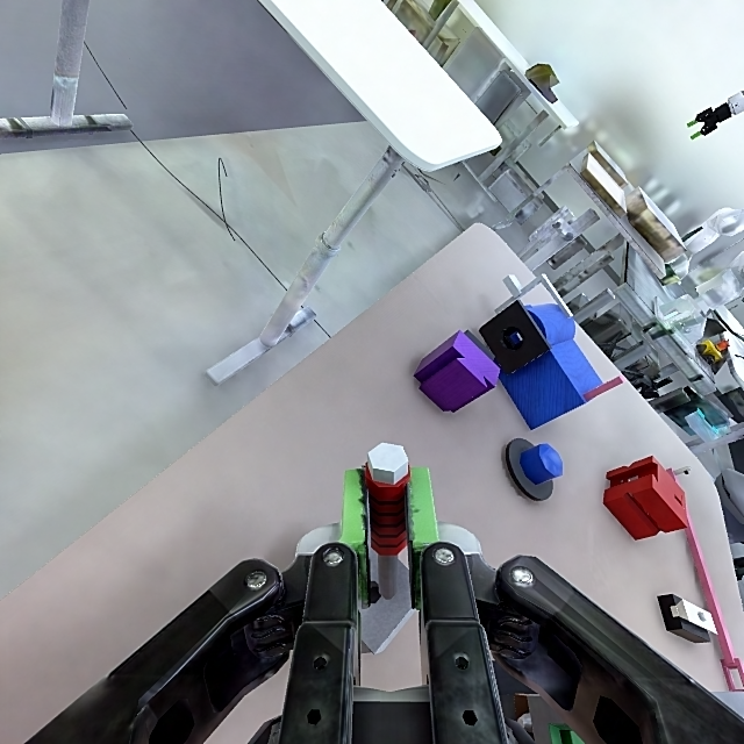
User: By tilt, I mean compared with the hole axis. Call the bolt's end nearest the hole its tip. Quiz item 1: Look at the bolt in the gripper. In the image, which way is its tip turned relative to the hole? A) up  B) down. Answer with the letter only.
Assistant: B

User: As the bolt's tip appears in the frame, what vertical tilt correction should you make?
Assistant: Tip tilted up

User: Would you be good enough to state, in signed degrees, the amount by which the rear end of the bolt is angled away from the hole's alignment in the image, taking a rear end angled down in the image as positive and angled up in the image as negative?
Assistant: -24°

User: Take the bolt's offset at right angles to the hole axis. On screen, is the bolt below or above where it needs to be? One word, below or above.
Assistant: below

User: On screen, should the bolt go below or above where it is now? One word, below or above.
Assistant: above

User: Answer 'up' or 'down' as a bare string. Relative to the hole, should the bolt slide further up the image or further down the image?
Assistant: up

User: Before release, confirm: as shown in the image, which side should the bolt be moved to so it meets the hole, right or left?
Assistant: Left

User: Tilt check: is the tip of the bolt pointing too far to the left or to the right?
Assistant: left

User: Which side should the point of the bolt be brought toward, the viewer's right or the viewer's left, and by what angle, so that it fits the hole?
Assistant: The viewer's right, 4°

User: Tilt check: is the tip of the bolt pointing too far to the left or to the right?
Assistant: left
